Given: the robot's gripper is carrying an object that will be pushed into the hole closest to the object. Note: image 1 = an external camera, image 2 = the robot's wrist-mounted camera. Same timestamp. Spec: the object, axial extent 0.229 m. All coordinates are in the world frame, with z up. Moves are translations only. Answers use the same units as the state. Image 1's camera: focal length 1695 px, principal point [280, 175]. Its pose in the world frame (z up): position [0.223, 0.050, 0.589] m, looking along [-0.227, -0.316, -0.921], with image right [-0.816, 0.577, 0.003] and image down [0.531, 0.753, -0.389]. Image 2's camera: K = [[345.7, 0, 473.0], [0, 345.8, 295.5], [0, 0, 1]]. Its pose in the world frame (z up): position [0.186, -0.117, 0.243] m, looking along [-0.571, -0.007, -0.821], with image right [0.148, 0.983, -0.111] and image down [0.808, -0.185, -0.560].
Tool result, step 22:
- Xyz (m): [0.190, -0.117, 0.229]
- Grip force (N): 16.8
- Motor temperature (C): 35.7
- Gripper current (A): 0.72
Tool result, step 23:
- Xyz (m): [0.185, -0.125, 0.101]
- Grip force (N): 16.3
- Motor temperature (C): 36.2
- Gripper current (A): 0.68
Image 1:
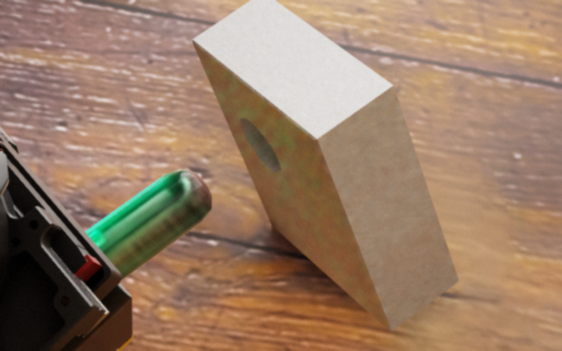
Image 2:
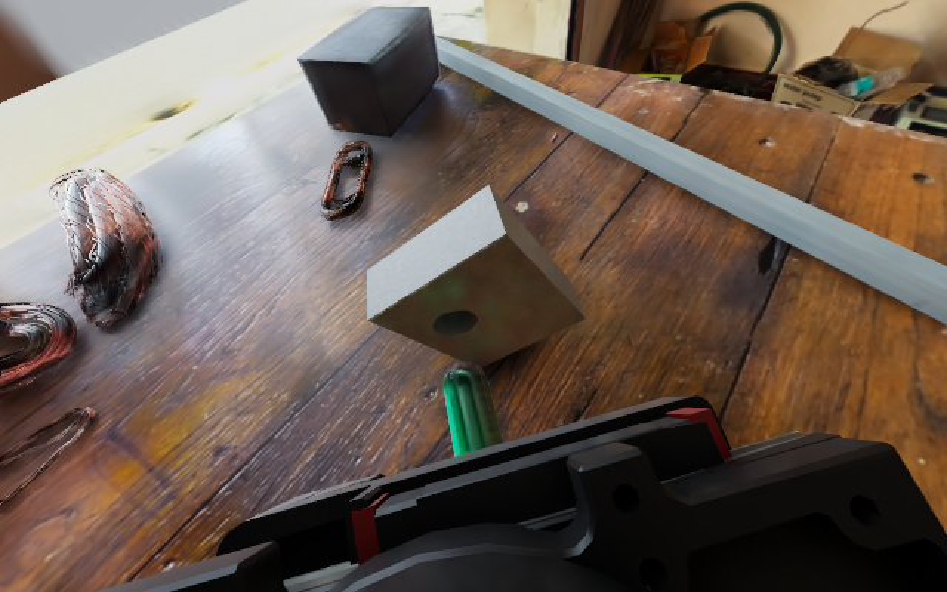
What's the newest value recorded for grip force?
16.3 N
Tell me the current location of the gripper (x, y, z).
[0.185, -0.125, 0.101]
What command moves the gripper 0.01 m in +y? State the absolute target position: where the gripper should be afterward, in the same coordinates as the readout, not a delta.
[0.185, -0.115, 0.101]
